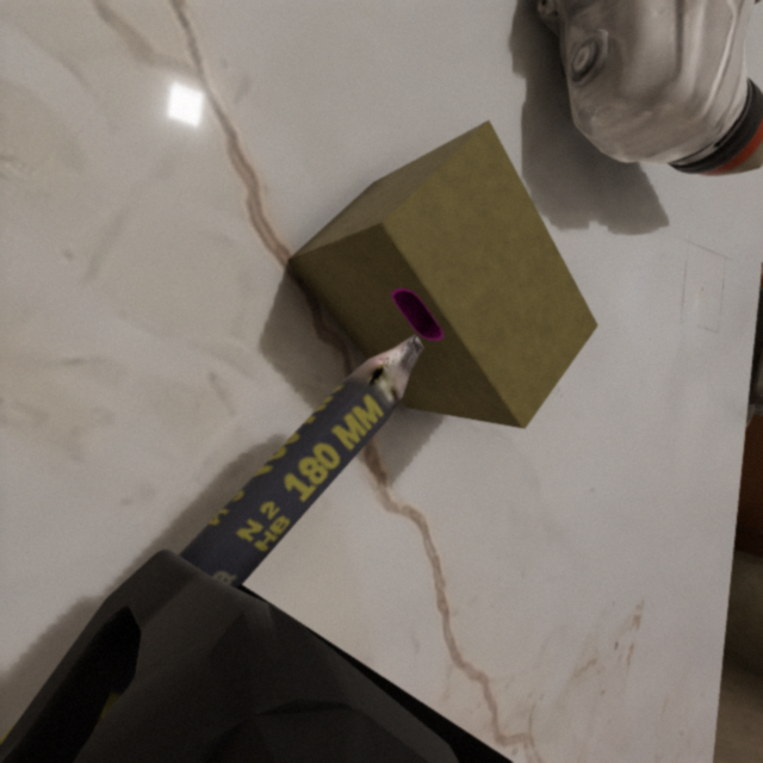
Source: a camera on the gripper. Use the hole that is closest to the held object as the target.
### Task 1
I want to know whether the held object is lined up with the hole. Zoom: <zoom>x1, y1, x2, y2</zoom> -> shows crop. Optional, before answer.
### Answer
<zoom>230, 210, 540, 520</zoom>
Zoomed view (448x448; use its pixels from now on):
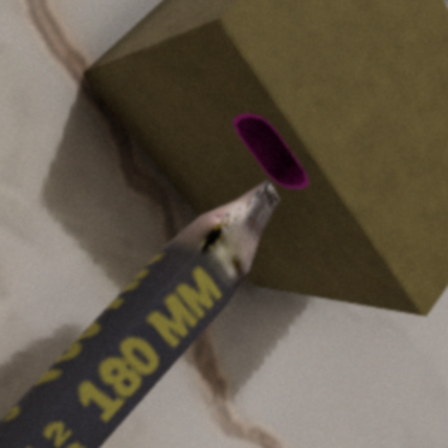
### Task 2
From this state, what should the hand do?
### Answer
Shift the held object 4.6 mm to the left and 12.1 mm further from the camera. Then slide it straight in.
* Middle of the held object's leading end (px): (273, 190)
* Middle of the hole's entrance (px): (270, 152)
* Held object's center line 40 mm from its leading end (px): (101, 376)
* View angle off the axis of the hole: 62°
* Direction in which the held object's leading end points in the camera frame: [0.64, -0.70, 0.32]
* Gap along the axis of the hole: 11.4 mm
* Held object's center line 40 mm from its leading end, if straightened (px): (106, 380)
